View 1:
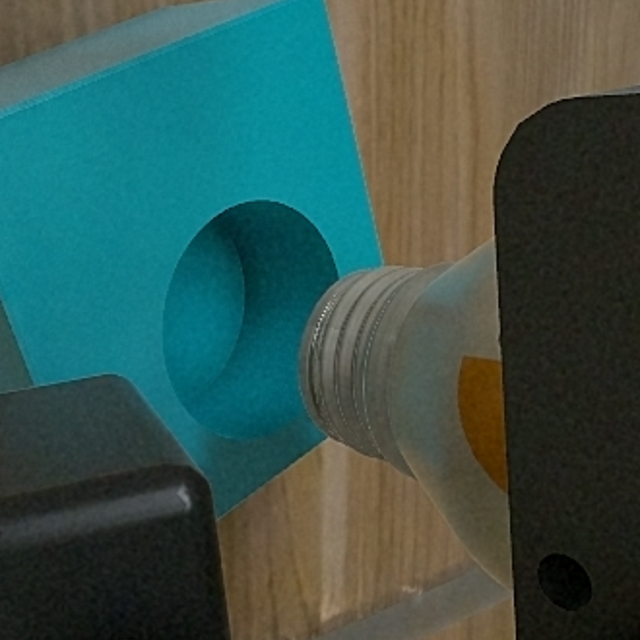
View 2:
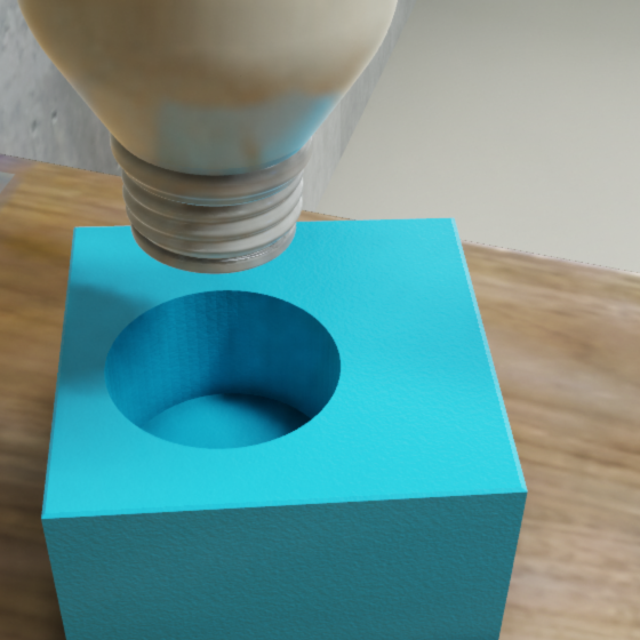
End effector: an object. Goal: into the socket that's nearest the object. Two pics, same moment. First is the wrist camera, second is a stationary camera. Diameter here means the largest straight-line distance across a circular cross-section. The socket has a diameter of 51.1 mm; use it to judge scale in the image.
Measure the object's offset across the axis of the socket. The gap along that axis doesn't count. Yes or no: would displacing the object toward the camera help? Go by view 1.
No

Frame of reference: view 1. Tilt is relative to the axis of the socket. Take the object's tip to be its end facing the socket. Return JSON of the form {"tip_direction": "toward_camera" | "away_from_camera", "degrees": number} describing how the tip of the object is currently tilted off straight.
{"tip_direction": "away_from_camera", "degrees": 2}

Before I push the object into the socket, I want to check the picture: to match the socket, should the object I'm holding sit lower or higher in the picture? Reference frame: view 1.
higher
